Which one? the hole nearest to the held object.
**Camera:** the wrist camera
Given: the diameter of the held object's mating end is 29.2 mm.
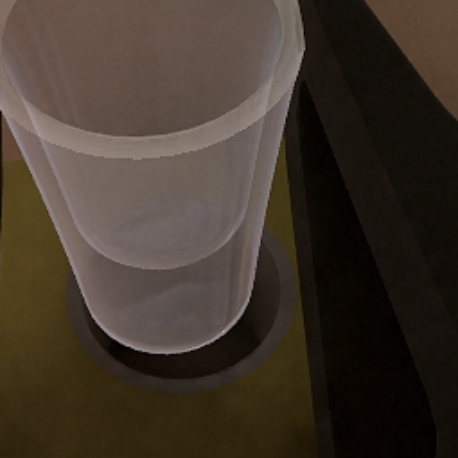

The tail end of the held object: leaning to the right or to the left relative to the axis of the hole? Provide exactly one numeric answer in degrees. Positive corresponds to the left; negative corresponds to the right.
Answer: 1
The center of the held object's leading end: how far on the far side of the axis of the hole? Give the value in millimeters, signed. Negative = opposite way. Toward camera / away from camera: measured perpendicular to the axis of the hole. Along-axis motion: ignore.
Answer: -3
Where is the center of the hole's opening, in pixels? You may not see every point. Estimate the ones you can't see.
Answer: (181, 288)
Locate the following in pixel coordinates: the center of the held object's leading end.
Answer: (168, 281)
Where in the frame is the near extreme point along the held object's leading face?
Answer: (172, 357)
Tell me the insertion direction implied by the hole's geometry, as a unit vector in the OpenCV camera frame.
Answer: [-0.02, 0.58, 0.81]
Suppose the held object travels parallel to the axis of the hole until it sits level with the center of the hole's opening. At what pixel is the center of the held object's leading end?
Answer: (170, 304)
